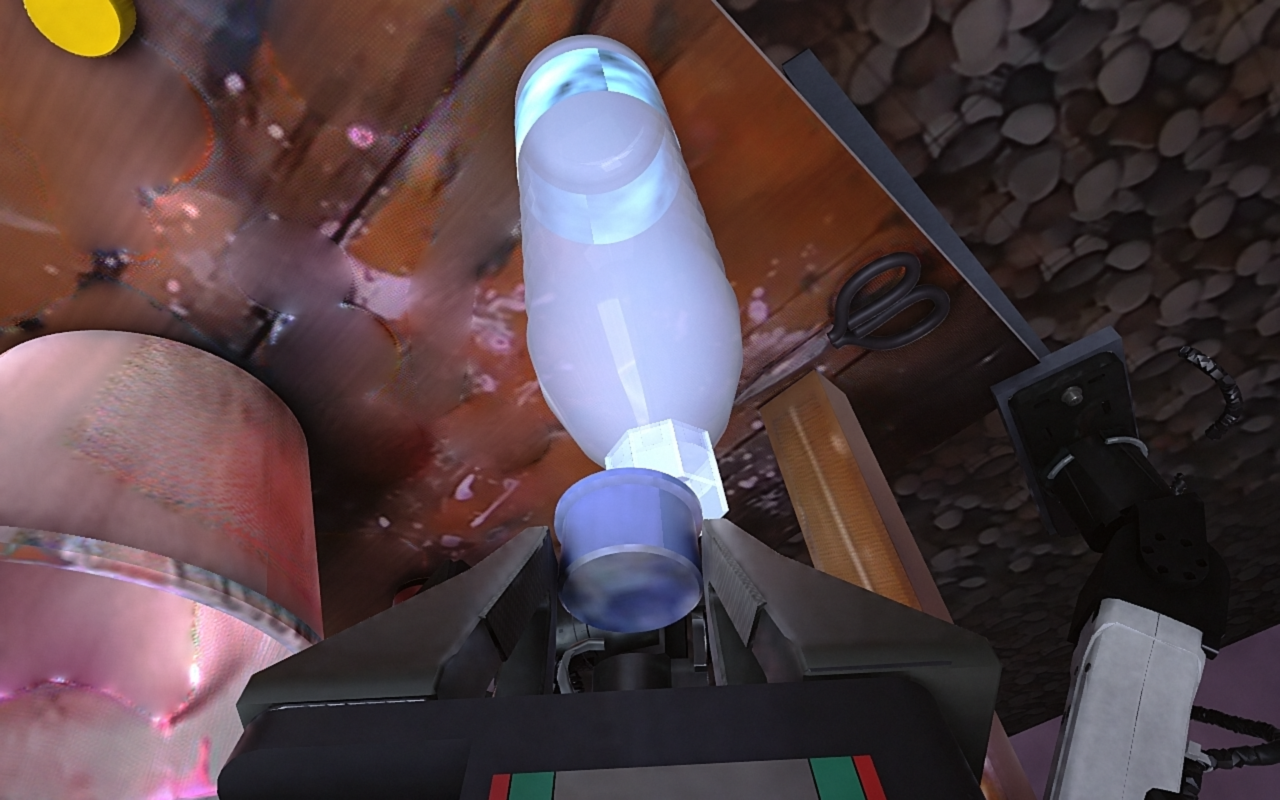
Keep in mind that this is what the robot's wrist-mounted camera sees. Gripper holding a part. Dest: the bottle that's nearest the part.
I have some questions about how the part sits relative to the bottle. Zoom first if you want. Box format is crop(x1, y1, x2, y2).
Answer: crop(470, 350, 830, 710)
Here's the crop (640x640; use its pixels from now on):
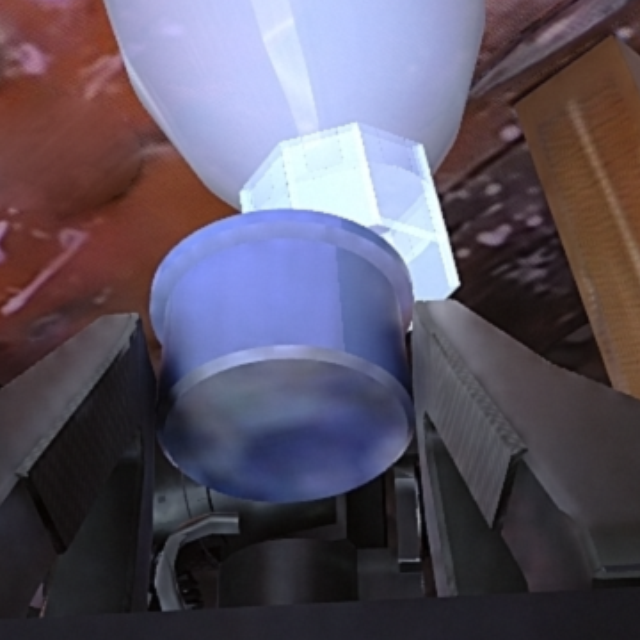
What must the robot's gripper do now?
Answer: Tilt the part's tail end 5° to the right and 5° further from the camera, pivoting on its leading end. Move the part 10 mm to the right and 4 mm further from the camera. Then push it straight on.
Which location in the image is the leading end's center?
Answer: (282, 300)
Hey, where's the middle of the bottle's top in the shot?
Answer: (357, 285)
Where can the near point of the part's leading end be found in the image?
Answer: (264, 209)
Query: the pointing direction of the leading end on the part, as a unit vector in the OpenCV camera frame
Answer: [-0.03, -0.65, 0.76]
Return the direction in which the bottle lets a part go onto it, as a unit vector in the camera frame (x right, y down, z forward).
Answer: [-0.14, -0.70, 0.70]
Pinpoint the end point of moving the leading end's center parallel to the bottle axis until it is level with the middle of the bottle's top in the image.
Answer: (279, 282)
